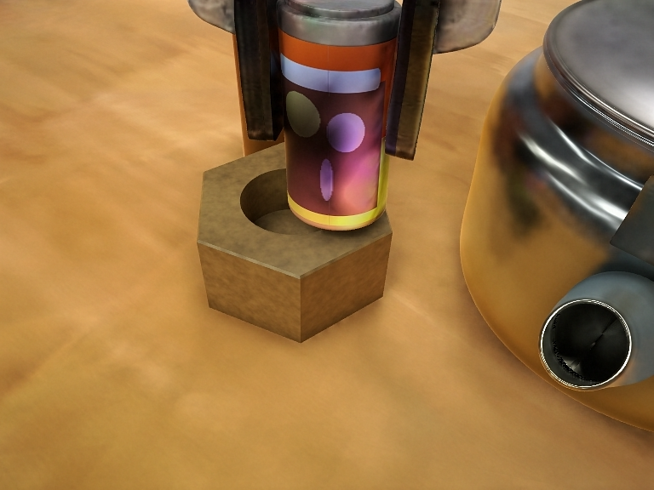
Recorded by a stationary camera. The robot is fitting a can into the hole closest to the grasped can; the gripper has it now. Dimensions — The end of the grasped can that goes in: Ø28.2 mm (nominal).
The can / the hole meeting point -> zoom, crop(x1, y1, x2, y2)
crop(190, 0, 550, 360)
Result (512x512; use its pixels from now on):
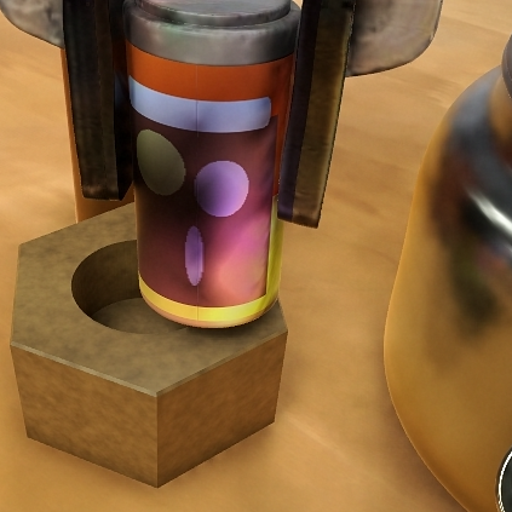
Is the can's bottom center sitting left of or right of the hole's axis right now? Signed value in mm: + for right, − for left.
12.5
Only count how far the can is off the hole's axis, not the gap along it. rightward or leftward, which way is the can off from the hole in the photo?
rightward
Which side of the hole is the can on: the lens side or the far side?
the lens side
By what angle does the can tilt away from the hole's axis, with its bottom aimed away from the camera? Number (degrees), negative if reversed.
-5.4
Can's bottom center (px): [208, 290]
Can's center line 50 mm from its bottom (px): [223, 32]
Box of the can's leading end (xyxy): [139, 253, 276, 333]
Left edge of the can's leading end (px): [138, 288]
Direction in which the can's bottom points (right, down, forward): [-0.04, 0.78, 0.63]
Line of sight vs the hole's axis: 50.2°
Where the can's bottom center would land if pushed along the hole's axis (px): [207, 298]
